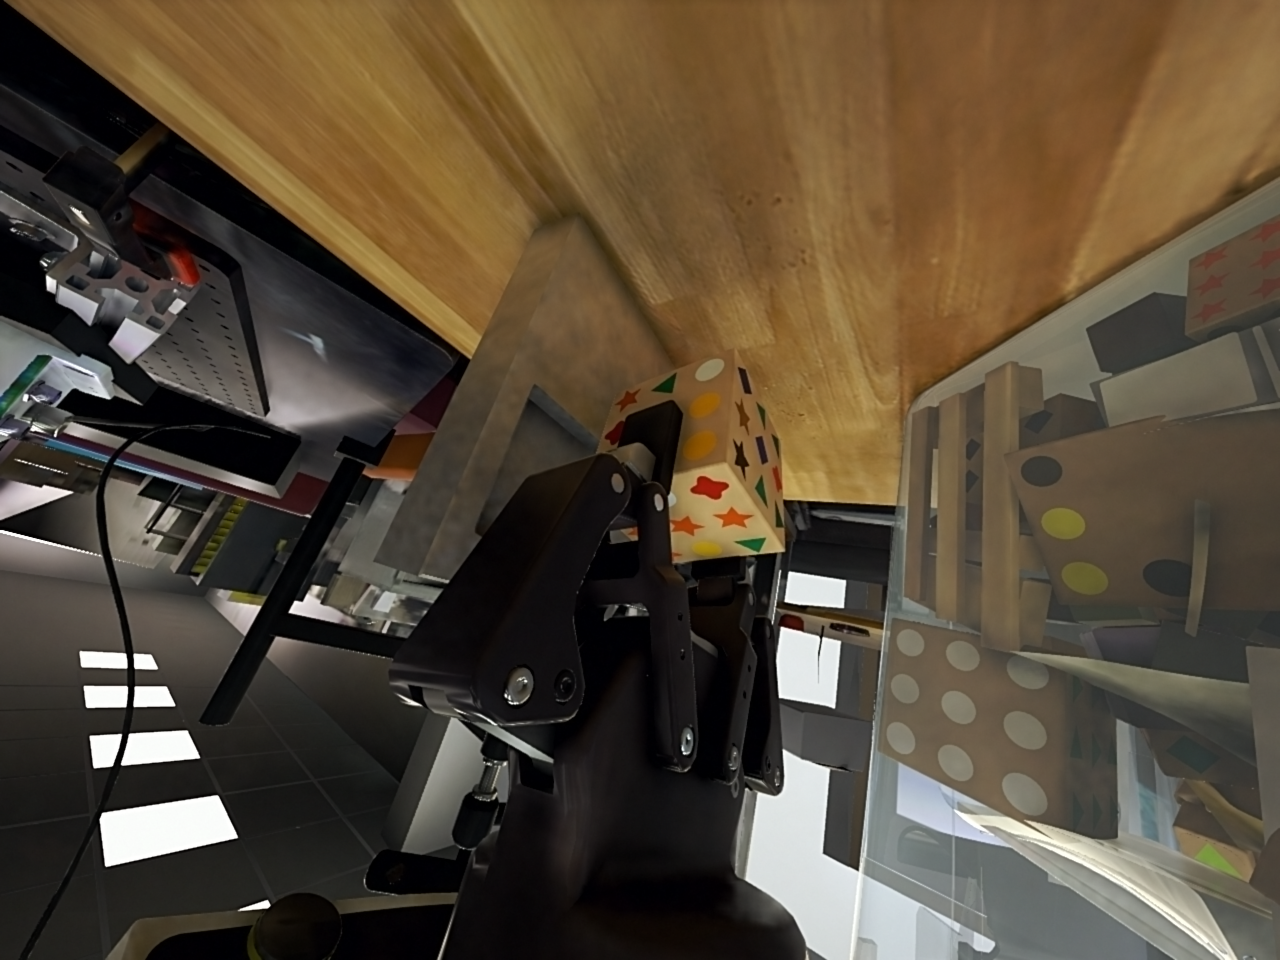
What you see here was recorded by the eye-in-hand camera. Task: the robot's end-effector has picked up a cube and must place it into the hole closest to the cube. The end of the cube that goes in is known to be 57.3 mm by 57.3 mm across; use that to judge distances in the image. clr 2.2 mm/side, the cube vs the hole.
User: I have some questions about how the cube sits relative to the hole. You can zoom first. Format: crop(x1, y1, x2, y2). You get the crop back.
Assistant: crop(390, 270, 860, 740)
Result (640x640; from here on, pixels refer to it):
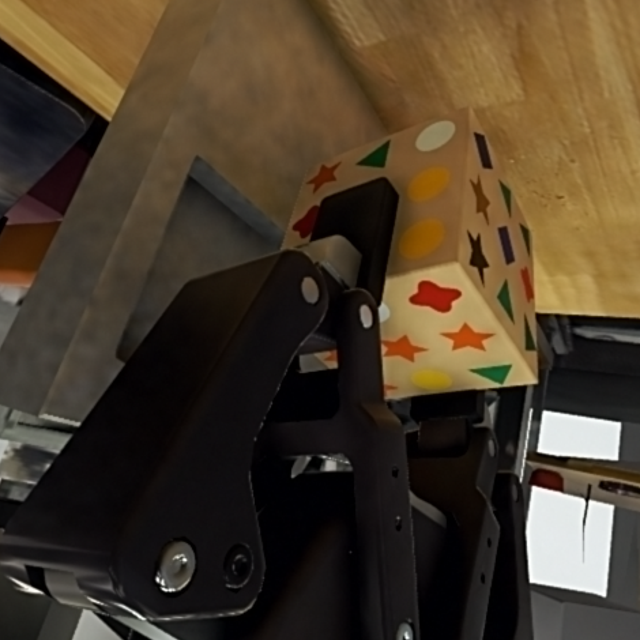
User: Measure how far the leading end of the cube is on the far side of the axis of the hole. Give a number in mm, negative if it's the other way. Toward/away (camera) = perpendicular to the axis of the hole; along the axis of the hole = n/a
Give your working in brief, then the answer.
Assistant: Leading end at x=334, y=285, hole at x=228, y=294
Gap along the axis ≈ 22.4 mm
Pushed straight in, it lands at x=280, y=282
Its miss has a component of 50.7 px away from the camera
Scale that way ≈ 1.97 px/mm
Offset = 50.7 / 1.97 = 25.7 mm
Final answer: 25.7
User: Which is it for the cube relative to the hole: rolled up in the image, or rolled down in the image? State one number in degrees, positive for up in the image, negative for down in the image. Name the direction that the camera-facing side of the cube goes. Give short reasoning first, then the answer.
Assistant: Across its leading end, its midline runs from x=316, y=360 to x=349, y=224
Matched to the hole, that would run from x=327, y=368 to x=340, y=214
So it's rolled about 12° up in the image
Final answer: 12
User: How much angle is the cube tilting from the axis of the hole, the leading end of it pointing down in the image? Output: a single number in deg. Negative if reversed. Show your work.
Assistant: Leading end at x=334, y=285
50 mm back along its center line: x=479, y=251
If it were straight, that would be at x=483, y=295
The difference has a component of 43.2 px up in the image
At about 3.53 px/mm, that's 43.2 / 3.53 = 12.2 mm
Its back end leans asin(12.2 / 50) = 14° that way, so its leading end points down in the image
Final answer: 14
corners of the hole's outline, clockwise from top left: x=196, y=152, x=306, y=251, x=256, y=413, x=111, y=359
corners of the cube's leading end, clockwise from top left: x=304, y=168, x=386, y=270, x=363, y=402, x=257, y=308
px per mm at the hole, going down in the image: 3.2
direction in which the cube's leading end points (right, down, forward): [-0.83, 0.19, 0.53]
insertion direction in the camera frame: [-0.85, -0.05, 0.52]
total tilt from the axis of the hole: 14°
